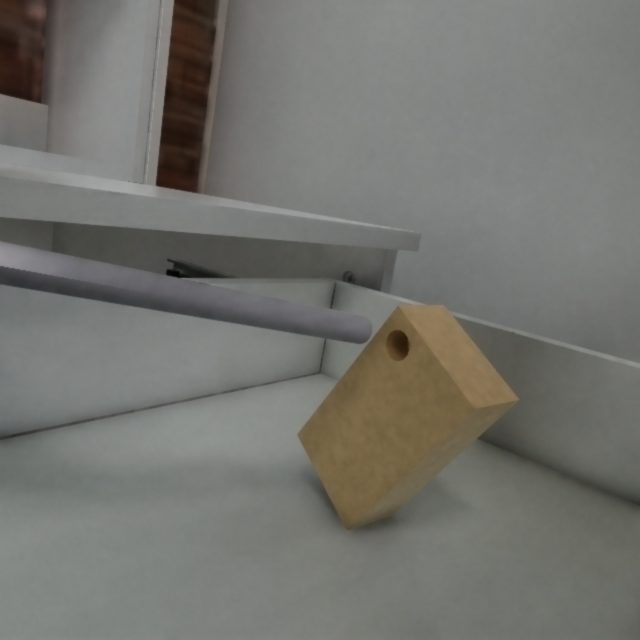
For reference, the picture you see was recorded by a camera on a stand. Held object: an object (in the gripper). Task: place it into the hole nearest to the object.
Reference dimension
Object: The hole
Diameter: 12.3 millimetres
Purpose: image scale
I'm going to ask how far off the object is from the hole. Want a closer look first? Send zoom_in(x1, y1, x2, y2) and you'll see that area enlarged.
zoom_in(260, 230, 420, 390)
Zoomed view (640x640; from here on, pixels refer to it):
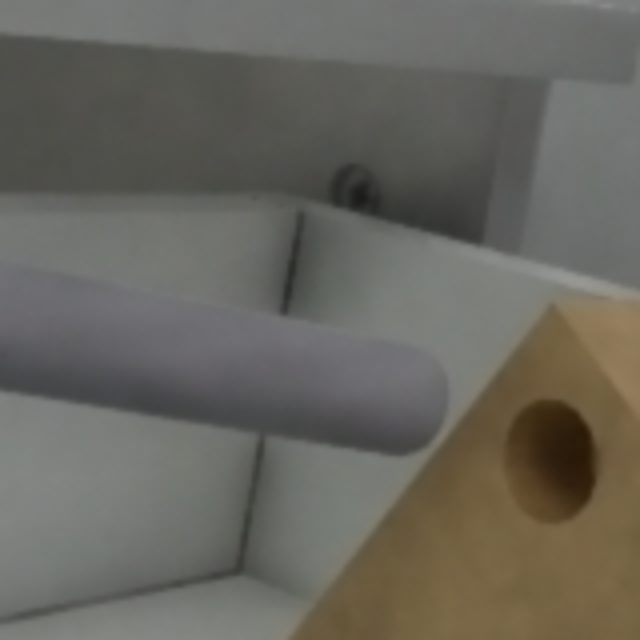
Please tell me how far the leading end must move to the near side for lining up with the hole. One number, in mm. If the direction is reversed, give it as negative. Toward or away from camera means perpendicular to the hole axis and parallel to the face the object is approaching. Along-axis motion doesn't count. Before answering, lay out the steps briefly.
Leading end at (419, 403), hole at (549, 461)
Gap along the axis ≈ 11.2 mm
Pushed straight in, it lands at (498, 400)
Its miss has a component of 48.3 px to the far side
Scale that way ≈ 7.5 px/mm
Offset = 48.3 / 7.5 = 6.4 mm
Answer: 6.4
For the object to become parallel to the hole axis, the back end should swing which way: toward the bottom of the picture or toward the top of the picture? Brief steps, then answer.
Leading end at (419, 403)
30 mm back along its center line: (167, 356)
If it were straight, that would be at (182, 410)
The difference has a component of 55.8 px toward the top of the picture
At about 11.17 px/mm, that's 55.8 / 11.17 = 5.0 mm
Its back end leans asin(5.0 / 30) = 10° that way, so its leading end points toward the bottom of the picture
Answer: Down
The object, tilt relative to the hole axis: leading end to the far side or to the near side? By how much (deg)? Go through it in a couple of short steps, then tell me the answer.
If it were straight, the object would be seen about 45° from end-on
It's seen about 50° from end-on
Its back end leans 50 - 45 = 5° to the far side, so its leading end points to the near side
Answer: Near side, 5°
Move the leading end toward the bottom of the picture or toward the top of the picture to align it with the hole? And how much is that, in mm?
Down, 6.3 mm
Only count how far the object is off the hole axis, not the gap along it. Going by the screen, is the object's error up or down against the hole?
The error is up on the screen.
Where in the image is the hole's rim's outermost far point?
(502, 463)
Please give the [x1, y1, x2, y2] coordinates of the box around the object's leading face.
[384, 349, 455, 457]
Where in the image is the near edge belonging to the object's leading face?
(456, 400)
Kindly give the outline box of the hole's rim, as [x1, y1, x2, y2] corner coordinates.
[503, 399, 597, 524]
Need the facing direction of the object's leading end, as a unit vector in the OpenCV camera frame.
[0.80, 0.15, 0.58]
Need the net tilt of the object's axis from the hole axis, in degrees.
11°
